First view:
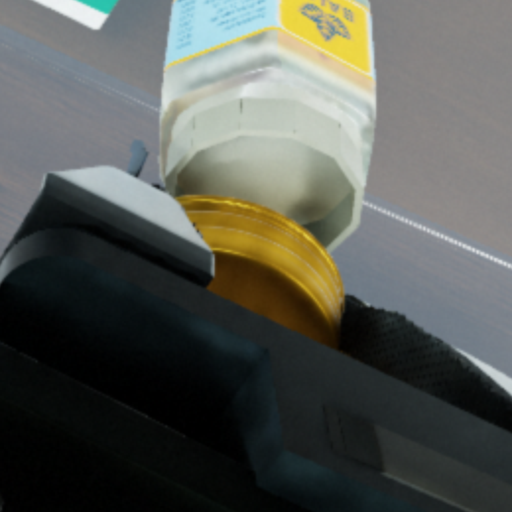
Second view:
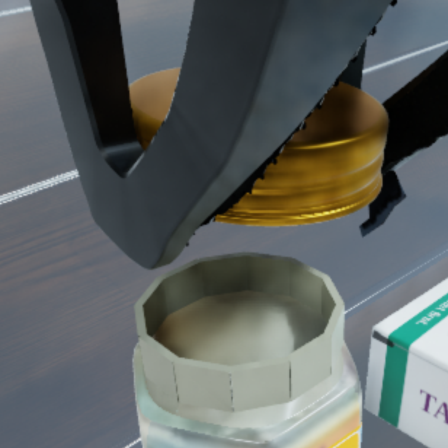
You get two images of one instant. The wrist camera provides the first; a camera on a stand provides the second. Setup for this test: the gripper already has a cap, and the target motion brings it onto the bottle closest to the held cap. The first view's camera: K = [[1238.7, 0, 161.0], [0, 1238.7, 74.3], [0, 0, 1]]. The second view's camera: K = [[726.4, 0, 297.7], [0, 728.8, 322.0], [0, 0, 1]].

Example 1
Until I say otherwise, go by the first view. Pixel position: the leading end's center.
[216, 289]

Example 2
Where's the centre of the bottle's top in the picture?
[262, 202]

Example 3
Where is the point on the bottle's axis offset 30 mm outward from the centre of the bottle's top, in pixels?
[257, 341]

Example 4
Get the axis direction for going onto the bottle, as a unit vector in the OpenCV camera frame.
[0.09, -0.65, 0.76]

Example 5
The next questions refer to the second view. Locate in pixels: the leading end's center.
[253, 170]

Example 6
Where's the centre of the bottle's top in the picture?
[239, 304]

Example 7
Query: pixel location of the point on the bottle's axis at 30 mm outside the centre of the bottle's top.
[226, 132]

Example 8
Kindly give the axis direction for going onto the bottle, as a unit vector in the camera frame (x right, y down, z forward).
[0.01, 0.81, 0.58]

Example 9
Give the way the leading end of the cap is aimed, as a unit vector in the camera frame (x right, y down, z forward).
[-0.09, 0.83, 0.54]

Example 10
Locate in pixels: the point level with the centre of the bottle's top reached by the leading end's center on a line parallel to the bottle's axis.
[259, 284]

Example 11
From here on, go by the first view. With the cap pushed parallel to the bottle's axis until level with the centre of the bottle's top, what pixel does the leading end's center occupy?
[223, 194]

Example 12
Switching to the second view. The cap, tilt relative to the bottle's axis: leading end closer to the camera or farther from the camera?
closer

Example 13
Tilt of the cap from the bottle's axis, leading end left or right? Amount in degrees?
6.0° left

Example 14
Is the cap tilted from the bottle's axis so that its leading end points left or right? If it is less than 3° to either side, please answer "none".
left

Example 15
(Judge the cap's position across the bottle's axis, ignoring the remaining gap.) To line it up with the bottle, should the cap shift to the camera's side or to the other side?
the camera's side

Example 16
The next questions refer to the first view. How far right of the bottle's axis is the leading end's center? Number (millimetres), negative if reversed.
-7.0
